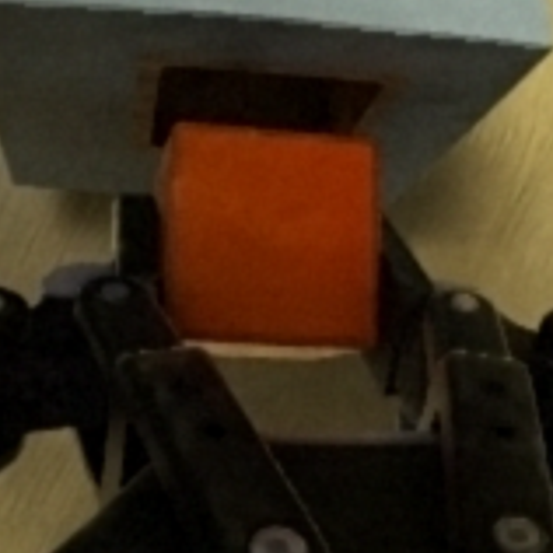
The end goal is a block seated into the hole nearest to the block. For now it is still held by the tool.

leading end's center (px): (258, 156)
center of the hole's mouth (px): (257, 117)
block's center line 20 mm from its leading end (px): (254, 253)
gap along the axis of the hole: 8.3 mm
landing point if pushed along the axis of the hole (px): (258, 117)

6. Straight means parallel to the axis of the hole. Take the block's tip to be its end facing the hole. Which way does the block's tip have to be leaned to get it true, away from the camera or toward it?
Away

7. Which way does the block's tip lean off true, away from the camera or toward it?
Toward

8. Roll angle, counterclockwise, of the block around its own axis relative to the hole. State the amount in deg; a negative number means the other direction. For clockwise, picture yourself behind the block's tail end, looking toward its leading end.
-2

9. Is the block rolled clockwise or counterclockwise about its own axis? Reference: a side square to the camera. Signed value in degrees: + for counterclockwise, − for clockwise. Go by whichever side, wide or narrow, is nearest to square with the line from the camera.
-12
